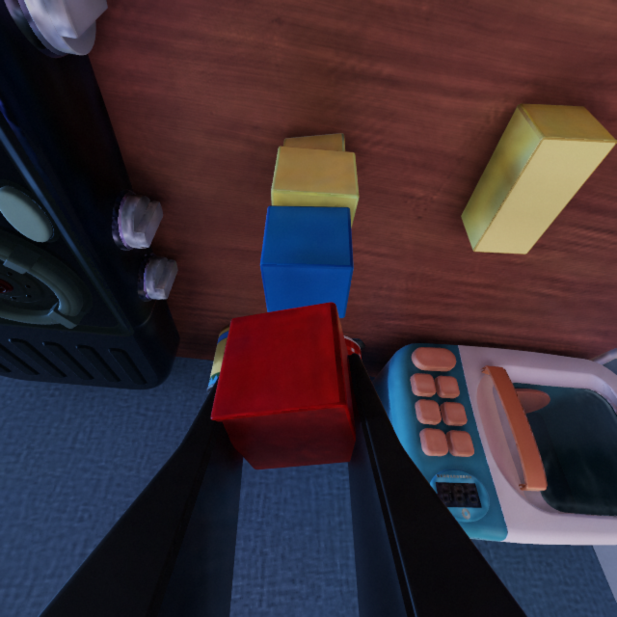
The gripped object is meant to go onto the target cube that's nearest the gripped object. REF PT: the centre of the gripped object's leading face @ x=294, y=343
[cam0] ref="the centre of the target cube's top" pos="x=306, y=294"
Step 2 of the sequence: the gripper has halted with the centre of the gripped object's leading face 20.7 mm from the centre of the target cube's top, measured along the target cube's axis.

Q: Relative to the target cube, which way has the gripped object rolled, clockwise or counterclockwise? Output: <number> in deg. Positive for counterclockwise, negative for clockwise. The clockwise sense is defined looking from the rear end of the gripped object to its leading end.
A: 13
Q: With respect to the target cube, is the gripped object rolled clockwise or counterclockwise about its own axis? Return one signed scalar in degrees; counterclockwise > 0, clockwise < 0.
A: 13
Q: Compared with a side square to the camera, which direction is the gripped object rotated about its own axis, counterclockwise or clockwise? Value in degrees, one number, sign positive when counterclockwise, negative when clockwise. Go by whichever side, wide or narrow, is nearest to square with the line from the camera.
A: 16
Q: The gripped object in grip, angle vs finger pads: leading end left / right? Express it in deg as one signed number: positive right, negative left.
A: 0
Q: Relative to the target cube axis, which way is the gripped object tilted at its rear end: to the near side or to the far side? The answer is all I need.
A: near side
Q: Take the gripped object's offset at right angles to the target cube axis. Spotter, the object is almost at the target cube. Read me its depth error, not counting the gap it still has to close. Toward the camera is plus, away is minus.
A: +3.1 mm
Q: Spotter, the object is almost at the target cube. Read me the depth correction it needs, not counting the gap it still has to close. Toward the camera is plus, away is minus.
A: -3.1 mm
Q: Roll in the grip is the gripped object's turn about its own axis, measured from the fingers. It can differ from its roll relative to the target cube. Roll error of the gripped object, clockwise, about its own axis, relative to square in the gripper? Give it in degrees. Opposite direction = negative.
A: -13
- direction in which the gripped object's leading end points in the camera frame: [0.00, -0.71, 0.71]
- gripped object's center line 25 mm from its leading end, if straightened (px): x=288, y=431
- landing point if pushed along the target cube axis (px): x=298, y=288
